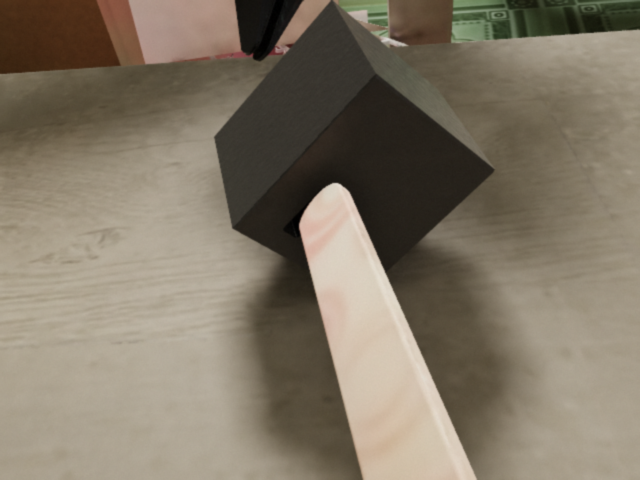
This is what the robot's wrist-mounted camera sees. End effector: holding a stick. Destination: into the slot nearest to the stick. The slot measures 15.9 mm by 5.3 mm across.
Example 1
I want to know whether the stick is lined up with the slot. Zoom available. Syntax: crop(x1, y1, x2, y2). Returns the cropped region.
crop(110, 0, 490, 380)
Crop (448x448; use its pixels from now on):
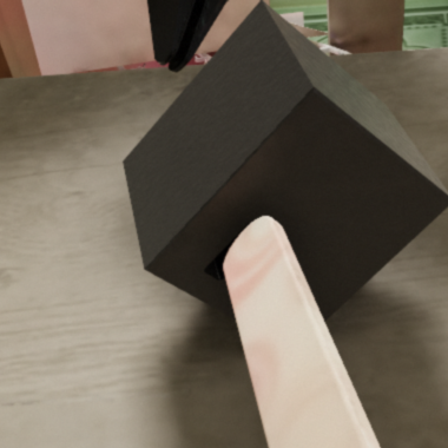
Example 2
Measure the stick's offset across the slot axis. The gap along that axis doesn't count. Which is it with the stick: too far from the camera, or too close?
Too close to the camera, 10 mm.
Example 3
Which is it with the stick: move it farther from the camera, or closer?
Move it farther from the camera, 10 mm.
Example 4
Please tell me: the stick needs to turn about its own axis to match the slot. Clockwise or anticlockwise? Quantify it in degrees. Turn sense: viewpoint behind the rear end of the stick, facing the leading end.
2 degrees anticlockwise
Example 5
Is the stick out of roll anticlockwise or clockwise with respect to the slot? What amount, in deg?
2 degrees clockwise
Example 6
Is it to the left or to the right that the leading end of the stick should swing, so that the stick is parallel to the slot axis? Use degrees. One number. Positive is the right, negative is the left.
-1
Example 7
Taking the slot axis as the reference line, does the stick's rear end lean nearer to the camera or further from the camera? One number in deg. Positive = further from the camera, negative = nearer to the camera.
-14
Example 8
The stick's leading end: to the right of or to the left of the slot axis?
right
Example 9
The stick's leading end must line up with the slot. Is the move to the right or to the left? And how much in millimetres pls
4 mm left
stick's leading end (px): [248, 236]
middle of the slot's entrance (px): [235, 251]
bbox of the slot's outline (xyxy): [202, 220, 268, 281]
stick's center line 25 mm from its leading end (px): [267, 291]
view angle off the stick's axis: 24 degrees
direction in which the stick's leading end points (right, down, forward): [-0.13, -0.44, 0.89]
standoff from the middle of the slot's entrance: 9 mm
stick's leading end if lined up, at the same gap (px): [243, 276]
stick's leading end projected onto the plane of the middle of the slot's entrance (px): [239, 212]
